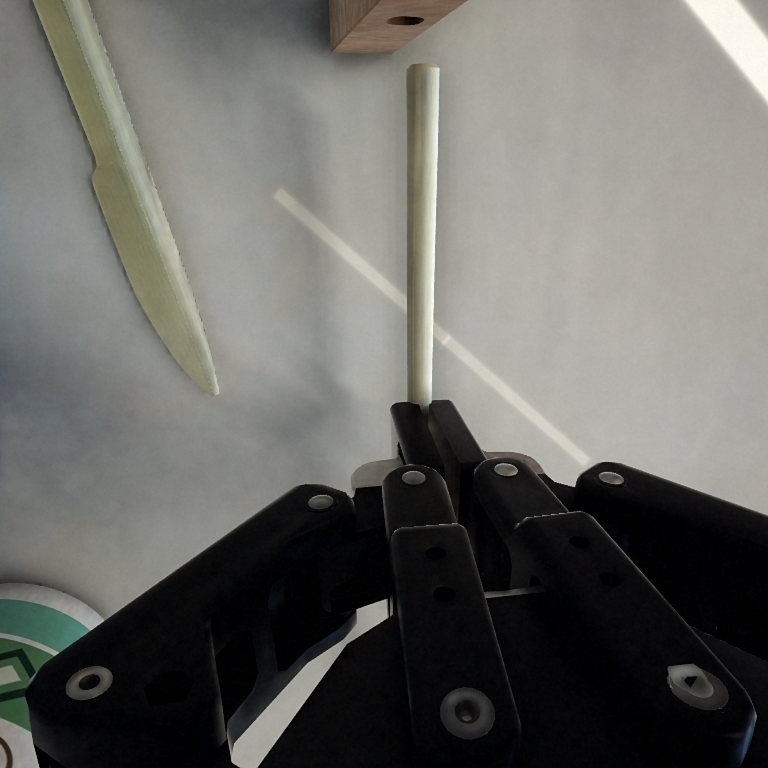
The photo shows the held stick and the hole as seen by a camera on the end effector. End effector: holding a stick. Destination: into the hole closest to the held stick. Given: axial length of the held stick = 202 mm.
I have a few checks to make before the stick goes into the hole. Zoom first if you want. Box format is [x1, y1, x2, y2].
[320, 0, 500, 180]
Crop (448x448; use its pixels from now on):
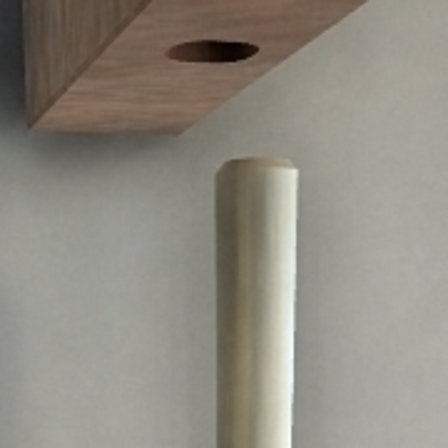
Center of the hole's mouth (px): (211, 52)
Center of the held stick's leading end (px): (255, 161)
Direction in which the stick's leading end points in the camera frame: [-0.02, -0.94, -0.35]
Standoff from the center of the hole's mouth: 7.5 mm
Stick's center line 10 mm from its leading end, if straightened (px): (255, 288)
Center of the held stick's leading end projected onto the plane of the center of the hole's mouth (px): (256, 61)
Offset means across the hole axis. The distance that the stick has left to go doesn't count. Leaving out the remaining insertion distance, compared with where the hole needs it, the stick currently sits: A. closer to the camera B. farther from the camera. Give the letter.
B
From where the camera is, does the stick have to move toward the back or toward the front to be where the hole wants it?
front
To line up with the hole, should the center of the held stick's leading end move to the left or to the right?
Left
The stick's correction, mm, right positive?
-3.6 mm
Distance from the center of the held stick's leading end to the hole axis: 5.2 mm
